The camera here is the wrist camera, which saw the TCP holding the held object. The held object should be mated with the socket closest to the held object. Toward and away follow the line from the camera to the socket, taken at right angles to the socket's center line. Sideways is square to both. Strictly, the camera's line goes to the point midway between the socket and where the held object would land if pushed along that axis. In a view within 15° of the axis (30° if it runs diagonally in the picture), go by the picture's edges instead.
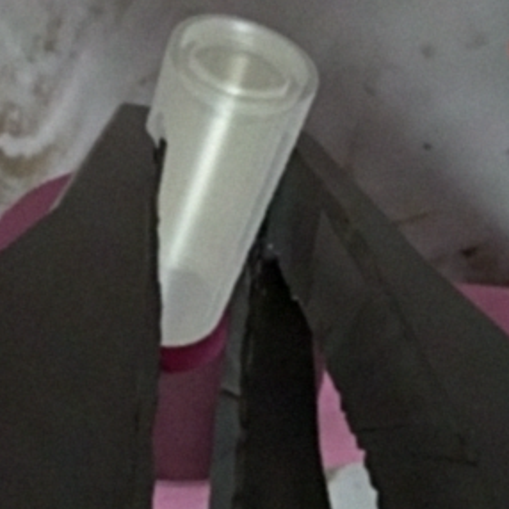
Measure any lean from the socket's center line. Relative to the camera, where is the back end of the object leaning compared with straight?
Away from the camera

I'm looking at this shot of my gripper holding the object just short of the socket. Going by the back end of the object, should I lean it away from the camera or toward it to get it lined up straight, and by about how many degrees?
Toward the camera, 2°
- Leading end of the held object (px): (163, 296)
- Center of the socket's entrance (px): (159, 307)
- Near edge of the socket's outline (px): (128, 361)
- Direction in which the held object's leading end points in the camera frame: [-0.15, 0.69, 0.71]
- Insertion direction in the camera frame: [-0.24, 0.61, 0.75]
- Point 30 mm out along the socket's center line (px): (250, 148)
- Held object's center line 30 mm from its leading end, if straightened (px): (256, 131)
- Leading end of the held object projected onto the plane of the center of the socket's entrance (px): (157, 306)
